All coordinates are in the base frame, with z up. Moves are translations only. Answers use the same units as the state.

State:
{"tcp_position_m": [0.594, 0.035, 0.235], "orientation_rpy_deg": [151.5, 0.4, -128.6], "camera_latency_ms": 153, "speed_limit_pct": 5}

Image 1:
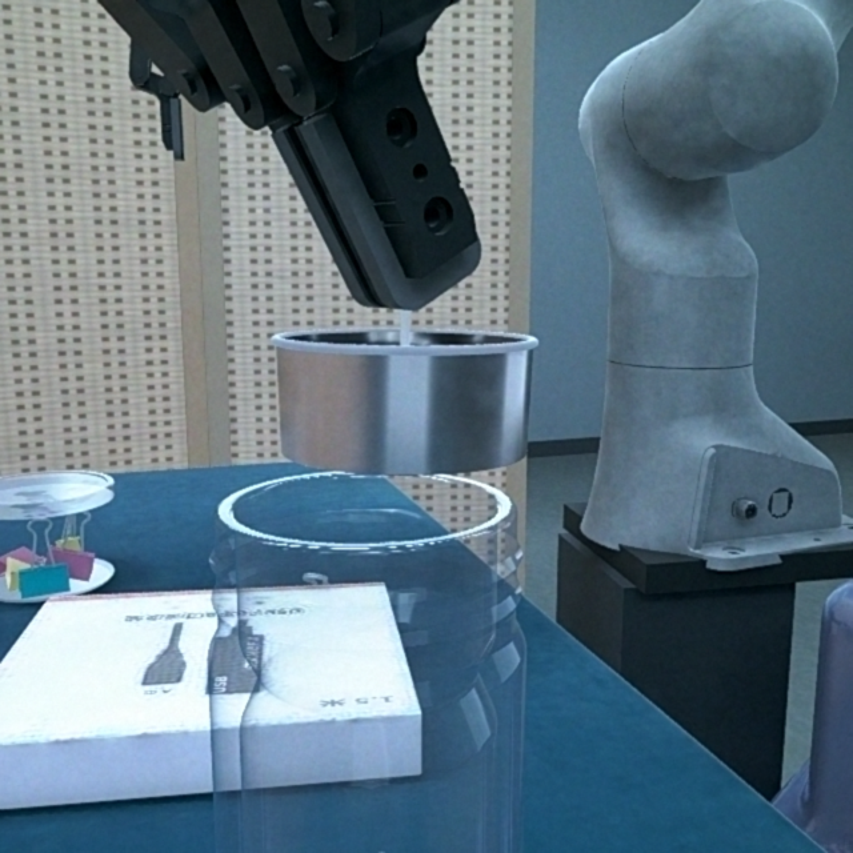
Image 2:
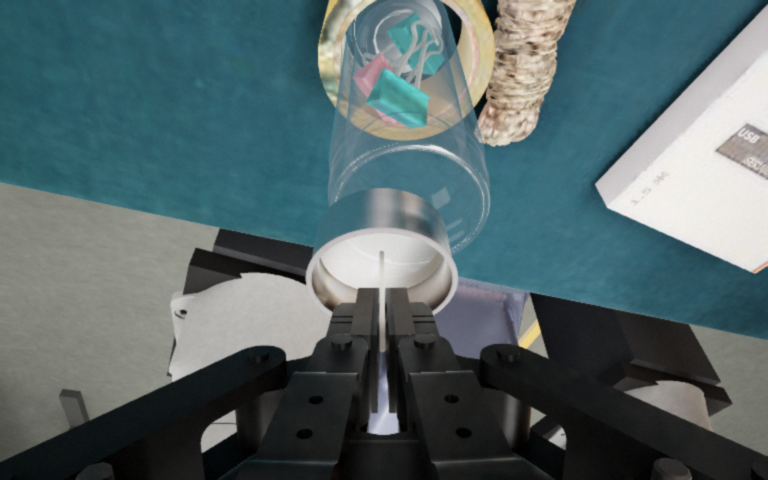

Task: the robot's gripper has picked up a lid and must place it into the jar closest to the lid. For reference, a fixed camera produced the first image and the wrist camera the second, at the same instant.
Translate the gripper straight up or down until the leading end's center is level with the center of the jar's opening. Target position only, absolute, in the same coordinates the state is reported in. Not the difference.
[0.594, 0.035, 0.222]
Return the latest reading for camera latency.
153 ms
